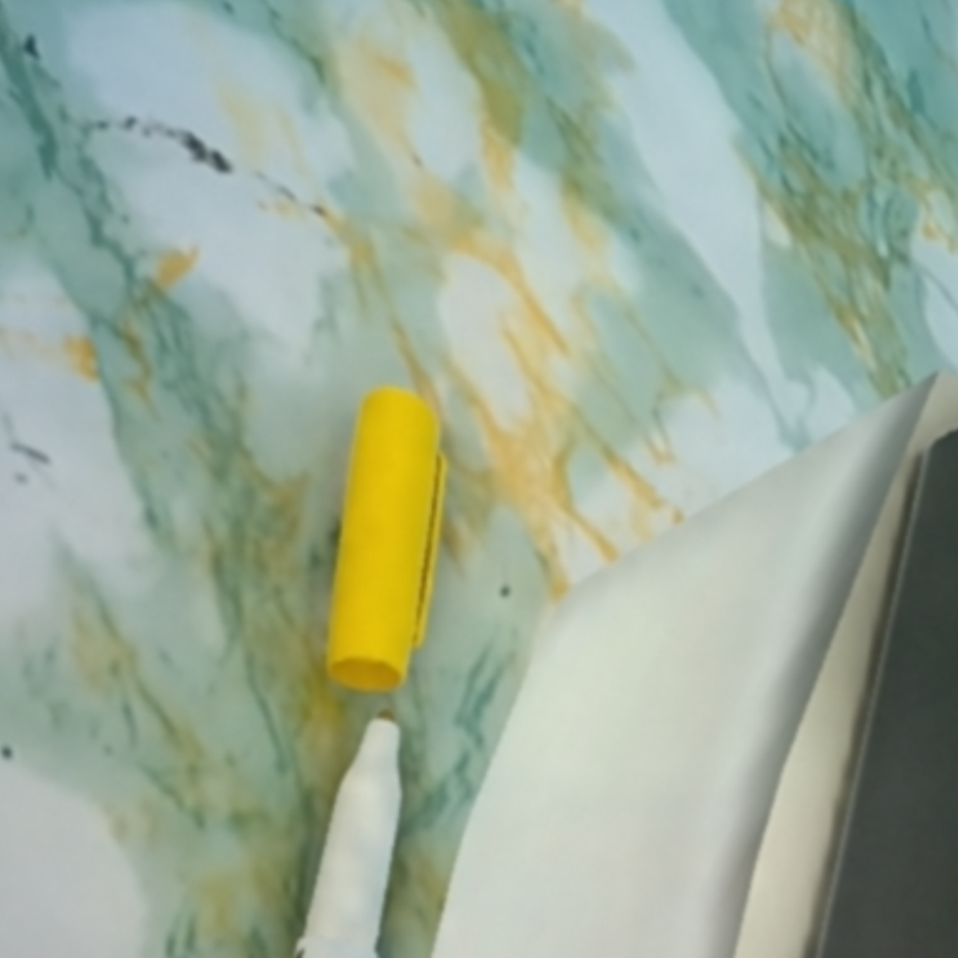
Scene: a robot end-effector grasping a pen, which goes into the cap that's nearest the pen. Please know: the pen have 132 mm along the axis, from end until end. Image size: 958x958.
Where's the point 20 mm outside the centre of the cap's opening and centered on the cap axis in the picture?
[346, 816]

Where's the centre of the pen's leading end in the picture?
[387, 709]

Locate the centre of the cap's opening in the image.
[365, 675]

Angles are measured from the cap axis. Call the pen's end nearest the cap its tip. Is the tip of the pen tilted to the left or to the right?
The tip is tilted to the right.

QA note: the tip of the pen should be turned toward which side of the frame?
Left

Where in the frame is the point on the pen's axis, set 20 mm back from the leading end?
[358, 851]

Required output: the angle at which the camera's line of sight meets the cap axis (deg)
65

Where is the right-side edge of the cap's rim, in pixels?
[400, 679]

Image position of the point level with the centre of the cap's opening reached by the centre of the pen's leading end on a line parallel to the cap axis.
[391, 677]

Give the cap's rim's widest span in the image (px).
70

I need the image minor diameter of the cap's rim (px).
30
